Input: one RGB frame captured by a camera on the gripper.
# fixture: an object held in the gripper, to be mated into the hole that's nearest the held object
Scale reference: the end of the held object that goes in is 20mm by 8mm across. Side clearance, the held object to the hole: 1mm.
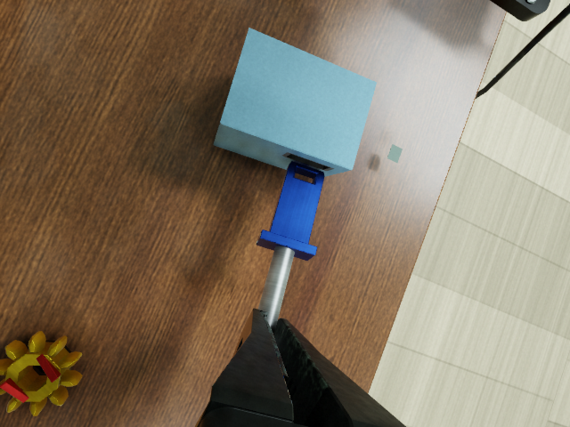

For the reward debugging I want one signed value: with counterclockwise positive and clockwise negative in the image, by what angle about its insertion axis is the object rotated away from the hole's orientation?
7.4°

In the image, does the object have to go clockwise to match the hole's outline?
Yes.

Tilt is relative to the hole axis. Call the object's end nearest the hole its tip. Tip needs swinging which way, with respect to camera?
Toward the camera.

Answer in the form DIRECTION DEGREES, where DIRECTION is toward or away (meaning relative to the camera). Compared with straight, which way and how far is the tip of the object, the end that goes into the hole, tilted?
away 18.4

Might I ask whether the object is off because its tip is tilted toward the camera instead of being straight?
No

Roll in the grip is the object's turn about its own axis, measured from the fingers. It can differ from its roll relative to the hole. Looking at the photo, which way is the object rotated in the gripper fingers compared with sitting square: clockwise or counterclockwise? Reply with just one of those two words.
counterclockwise

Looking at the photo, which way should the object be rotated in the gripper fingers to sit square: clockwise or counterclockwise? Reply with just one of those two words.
clockwise

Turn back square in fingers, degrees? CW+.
+6.7°
